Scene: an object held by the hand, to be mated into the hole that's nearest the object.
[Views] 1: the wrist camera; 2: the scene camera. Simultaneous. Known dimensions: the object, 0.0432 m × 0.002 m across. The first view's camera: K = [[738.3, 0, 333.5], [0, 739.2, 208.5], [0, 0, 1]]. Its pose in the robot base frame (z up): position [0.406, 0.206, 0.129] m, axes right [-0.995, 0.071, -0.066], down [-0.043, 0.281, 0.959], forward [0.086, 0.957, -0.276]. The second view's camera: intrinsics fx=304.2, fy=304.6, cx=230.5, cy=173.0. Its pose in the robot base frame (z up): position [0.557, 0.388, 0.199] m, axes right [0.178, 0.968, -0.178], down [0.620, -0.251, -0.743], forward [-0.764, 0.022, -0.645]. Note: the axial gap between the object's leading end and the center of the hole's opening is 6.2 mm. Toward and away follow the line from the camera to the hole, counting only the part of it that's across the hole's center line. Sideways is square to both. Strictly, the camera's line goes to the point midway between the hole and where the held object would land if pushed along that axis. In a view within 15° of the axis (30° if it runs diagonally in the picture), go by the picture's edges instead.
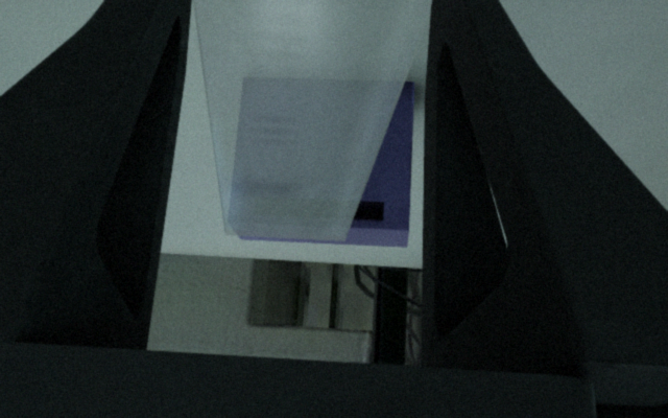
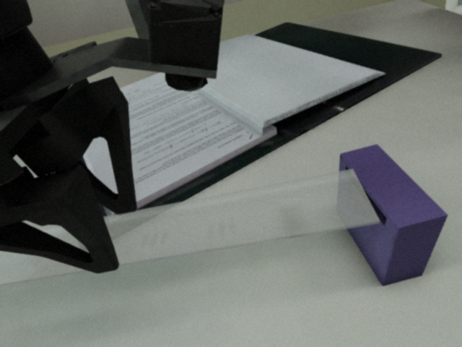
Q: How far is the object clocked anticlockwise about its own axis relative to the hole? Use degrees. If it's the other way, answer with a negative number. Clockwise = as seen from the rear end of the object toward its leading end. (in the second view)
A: 2

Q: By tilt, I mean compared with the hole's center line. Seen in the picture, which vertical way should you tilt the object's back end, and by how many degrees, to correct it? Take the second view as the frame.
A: Down, 5°

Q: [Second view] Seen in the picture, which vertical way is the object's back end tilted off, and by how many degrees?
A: Up, 5°

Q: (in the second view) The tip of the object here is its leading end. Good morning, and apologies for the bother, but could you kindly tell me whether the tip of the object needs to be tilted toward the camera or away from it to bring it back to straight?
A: Away

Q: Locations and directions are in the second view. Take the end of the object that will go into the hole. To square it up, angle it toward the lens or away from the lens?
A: Away from the lens

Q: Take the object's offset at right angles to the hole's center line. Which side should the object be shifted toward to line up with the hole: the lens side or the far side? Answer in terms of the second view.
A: the far side

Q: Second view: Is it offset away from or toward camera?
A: Toward

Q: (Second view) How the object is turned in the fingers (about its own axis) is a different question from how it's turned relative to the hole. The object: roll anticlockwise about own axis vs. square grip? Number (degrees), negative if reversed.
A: 1
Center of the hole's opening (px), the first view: [318, 208]
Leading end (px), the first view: [285, 235]
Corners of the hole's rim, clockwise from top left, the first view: [255, 196], [384, 202], [383, 220], [254, 214]
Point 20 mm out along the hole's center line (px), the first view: [313, 192]
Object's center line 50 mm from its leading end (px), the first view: [291, 185]
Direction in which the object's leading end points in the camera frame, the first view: [-0.10, 0.33, 0.94]
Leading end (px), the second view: [365, 193]
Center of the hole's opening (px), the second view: [363, 193]
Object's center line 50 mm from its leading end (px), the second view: [277, 209]
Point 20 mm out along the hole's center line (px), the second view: [332, 201]
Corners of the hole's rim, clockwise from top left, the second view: [345, 165], [386, 218], [384, 226], [345, 173]
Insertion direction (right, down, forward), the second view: [0.97, -0.25, 0.02]
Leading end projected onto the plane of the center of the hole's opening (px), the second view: [375, 190]
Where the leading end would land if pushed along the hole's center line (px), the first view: [287, 239]
